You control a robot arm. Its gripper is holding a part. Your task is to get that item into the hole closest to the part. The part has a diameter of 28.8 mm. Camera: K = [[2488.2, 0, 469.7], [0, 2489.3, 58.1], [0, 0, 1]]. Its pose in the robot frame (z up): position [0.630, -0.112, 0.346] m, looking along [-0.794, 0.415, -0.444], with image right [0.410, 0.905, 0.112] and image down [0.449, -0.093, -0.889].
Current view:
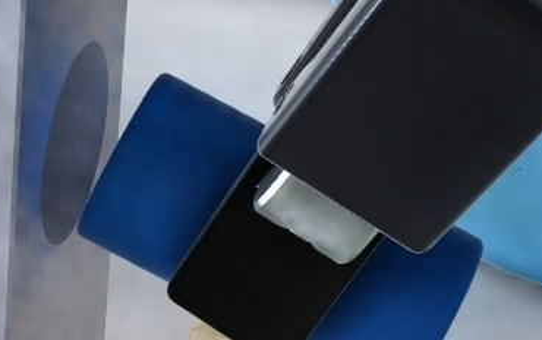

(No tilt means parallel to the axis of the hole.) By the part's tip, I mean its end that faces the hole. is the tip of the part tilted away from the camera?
no
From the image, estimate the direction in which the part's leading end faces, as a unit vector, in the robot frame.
[-0.53, -0.78, 0.34]
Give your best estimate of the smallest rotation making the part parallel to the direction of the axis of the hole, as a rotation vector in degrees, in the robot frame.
[17, -12, -1]
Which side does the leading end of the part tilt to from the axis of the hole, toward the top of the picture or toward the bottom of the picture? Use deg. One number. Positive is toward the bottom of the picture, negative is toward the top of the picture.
-17
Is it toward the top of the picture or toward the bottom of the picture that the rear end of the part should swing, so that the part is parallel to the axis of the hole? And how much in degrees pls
17° up
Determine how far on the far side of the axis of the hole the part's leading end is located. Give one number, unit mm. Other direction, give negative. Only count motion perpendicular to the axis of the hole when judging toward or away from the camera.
0.5
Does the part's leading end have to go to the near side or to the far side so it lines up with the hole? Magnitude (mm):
0.5 mm to the near side
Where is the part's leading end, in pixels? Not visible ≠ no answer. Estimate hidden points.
(118, 150)
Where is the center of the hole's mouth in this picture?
(75, 143)
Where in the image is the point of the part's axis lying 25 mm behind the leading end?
(259, 225)
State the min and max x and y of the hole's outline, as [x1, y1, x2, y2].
[41, 41, 108, 245]
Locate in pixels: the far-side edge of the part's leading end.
(125, 147)
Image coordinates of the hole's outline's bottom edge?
(55, 245)
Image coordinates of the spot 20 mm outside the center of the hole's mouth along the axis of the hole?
(199, 167)
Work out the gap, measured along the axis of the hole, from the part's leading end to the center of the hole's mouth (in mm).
6.7
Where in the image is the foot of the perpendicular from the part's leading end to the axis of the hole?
(117, 151)
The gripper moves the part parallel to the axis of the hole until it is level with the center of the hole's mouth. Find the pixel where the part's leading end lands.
(76, 142)
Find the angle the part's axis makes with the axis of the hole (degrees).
20
